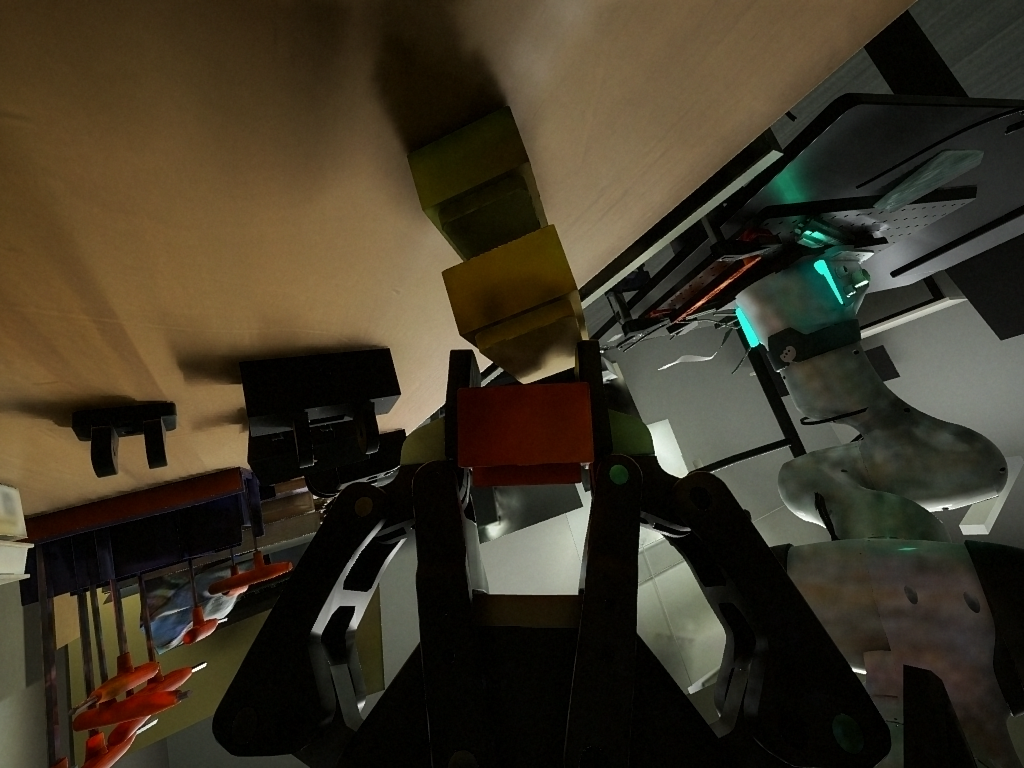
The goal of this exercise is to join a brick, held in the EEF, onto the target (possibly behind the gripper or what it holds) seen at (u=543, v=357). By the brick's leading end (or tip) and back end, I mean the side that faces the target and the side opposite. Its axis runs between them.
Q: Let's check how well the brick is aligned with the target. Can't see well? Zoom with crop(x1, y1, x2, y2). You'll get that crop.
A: crop(400, 250, 670, 520)
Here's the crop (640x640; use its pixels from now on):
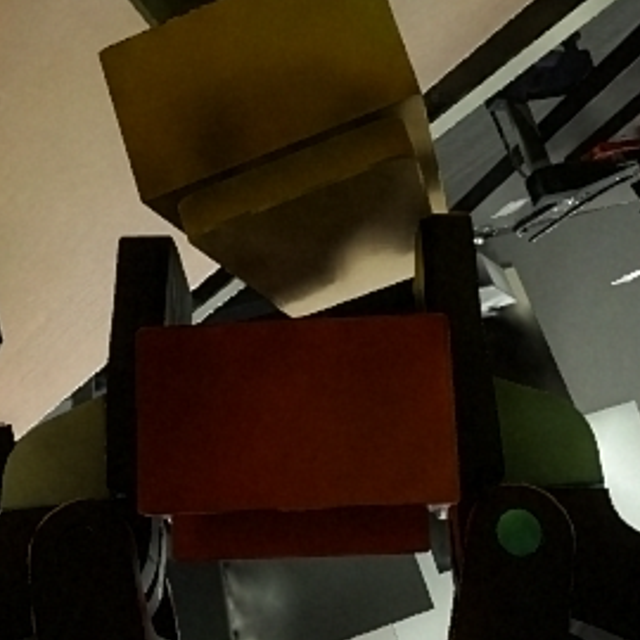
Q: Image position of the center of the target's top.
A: [340, 254]
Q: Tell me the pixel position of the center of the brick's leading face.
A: [300, 371]
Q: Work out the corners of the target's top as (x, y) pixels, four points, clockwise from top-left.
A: [178, 240], [417, 148], [449, 264], [292, 320]
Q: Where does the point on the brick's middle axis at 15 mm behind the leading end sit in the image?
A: [304, 485]
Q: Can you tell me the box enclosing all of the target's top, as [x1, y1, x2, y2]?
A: [178, 148, 449, 320]
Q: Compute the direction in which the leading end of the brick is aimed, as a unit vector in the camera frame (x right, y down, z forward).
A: [-0.03, -0.97, 0.22]
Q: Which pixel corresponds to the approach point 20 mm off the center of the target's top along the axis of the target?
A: [388, 395]
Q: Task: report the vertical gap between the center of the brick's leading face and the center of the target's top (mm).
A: 13.2
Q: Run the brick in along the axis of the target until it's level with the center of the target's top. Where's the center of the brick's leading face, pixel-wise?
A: [270, 280]
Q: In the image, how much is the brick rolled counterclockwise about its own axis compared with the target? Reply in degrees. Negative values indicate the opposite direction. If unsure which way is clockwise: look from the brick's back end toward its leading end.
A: -11
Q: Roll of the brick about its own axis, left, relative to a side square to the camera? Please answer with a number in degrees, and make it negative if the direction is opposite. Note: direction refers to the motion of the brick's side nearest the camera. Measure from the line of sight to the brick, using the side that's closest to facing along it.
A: +1
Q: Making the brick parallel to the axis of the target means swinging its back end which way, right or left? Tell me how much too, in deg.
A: 15° right
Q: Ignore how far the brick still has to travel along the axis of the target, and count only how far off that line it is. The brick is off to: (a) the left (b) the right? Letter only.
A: a
